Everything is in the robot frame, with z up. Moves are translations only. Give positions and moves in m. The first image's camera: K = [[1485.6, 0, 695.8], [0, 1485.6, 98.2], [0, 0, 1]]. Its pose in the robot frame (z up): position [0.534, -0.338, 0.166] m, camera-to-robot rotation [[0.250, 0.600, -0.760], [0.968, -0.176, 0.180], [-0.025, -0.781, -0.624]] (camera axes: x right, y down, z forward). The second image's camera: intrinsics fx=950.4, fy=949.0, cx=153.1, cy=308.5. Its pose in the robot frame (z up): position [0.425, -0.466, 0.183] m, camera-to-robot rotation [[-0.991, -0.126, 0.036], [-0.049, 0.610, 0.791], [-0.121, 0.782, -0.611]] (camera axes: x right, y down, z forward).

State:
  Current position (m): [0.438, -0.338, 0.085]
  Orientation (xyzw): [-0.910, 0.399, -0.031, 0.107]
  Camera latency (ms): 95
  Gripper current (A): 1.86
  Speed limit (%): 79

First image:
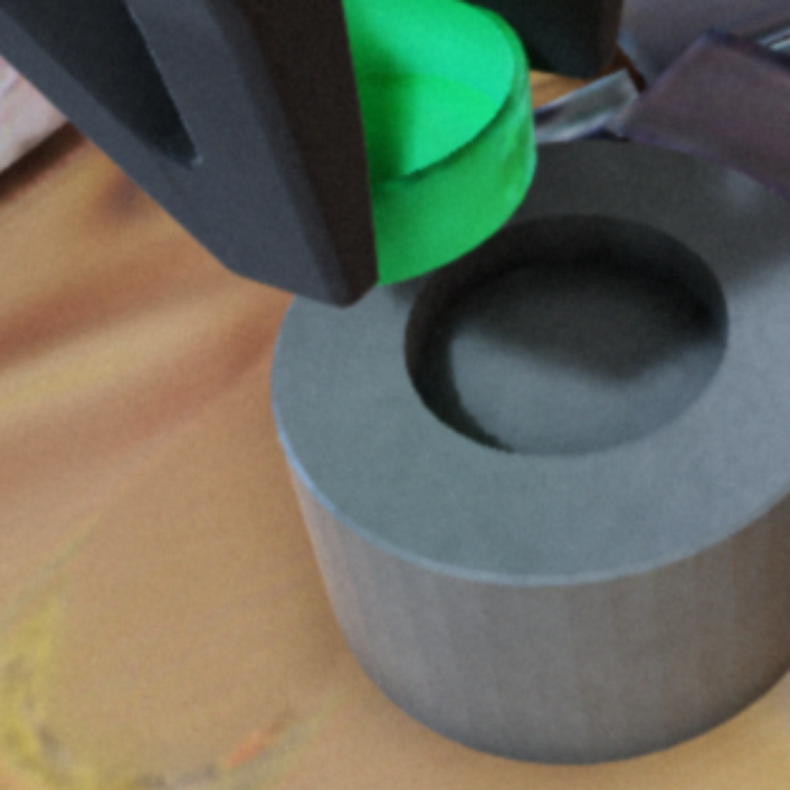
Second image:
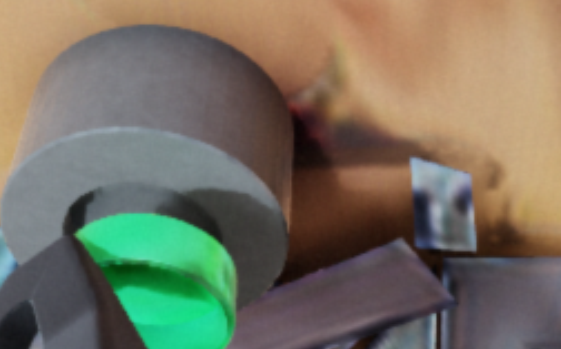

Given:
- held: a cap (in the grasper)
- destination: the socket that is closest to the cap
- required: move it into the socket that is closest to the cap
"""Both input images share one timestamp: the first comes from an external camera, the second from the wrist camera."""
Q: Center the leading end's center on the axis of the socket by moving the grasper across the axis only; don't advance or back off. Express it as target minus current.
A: [0.003, 0.015, 0.000]
